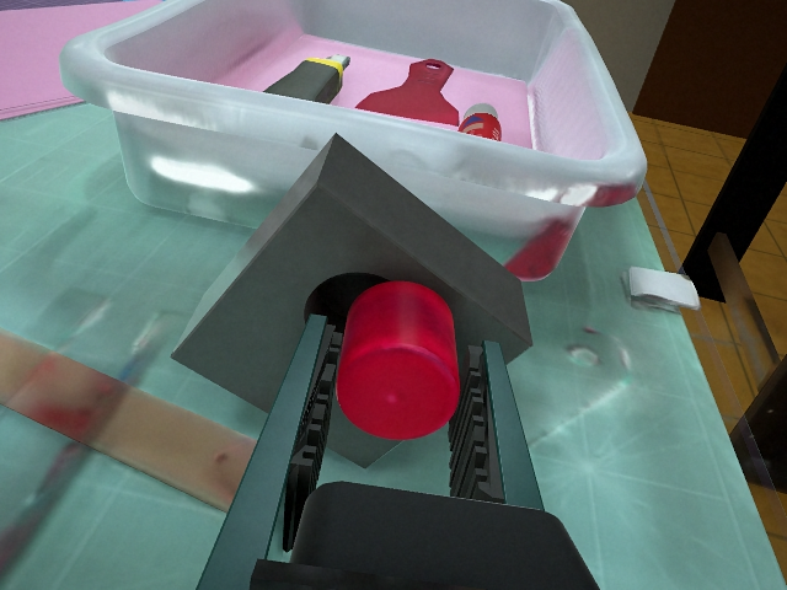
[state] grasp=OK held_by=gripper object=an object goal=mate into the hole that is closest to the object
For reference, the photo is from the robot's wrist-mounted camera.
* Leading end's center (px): x=399, y=325
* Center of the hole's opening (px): x=359, y=318
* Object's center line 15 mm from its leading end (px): x=397, y=360
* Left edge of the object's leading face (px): x=346, y=318
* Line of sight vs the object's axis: 35.5 degrees
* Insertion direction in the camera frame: [0.06, -0.59, 0.81]
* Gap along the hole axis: 1.8 mm
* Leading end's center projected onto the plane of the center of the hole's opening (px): x=400, y=321

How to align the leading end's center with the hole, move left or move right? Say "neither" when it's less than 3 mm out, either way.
Left

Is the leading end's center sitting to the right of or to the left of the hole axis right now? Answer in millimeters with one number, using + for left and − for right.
-10.9

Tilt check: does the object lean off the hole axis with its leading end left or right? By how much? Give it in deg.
0.3 degrees left

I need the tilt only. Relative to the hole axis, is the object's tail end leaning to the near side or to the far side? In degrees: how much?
3.6 degrees to the near side

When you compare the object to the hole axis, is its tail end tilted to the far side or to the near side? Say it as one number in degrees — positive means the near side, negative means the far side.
3.6
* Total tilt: 3.6 degrees
